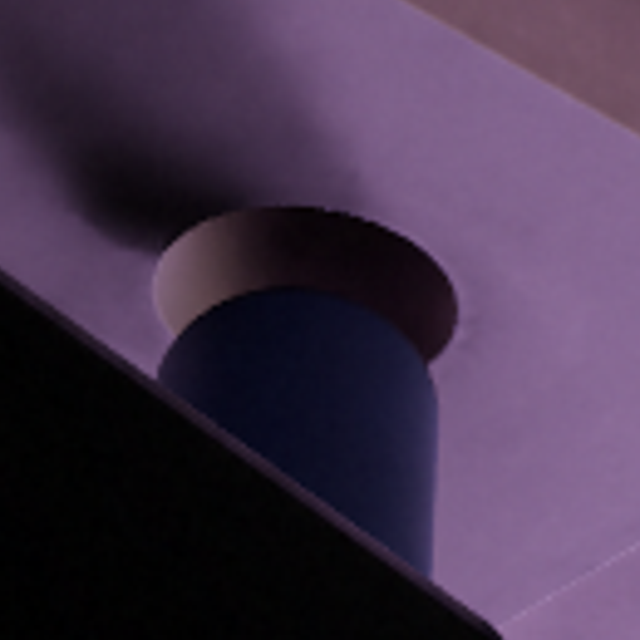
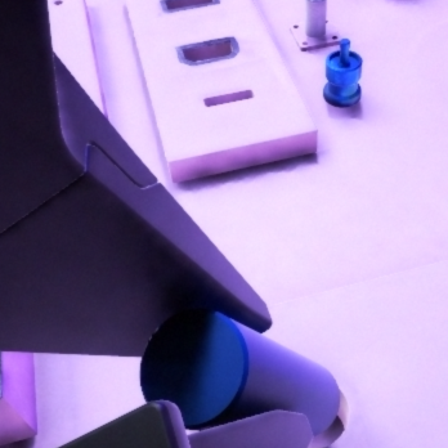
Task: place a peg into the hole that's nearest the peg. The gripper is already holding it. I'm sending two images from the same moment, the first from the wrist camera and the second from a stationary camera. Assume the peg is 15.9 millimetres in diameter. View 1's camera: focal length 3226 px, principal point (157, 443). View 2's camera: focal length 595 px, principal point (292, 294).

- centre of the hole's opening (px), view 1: (304, 304)
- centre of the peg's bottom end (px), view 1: (295, 411)
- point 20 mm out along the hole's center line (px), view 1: (267, 599)
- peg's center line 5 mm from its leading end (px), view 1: (289, 455)
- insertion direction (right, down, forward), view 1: [0.13, -0.82, 0.56]
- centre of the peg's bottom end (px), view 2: (303, 399)
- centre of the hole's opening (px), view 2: (309, 411)
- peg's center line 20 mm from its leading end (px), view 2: (269, 389)
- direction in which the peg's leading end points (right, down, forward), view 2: [0.31, 0.25, 0.92]
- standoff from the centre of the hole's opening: 9 mm
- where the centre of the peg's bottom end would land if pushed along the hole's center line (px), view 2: (303, 416)
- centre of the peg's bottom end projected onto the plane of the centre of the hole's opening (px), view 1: (310, 285)
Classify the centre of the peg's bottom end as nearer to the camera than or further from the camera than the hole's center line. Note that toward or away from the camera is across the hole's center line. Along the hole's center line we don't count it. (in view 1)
nearer
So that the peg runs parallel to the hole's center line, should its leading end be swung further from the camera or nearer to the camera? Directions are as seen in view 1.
nearer
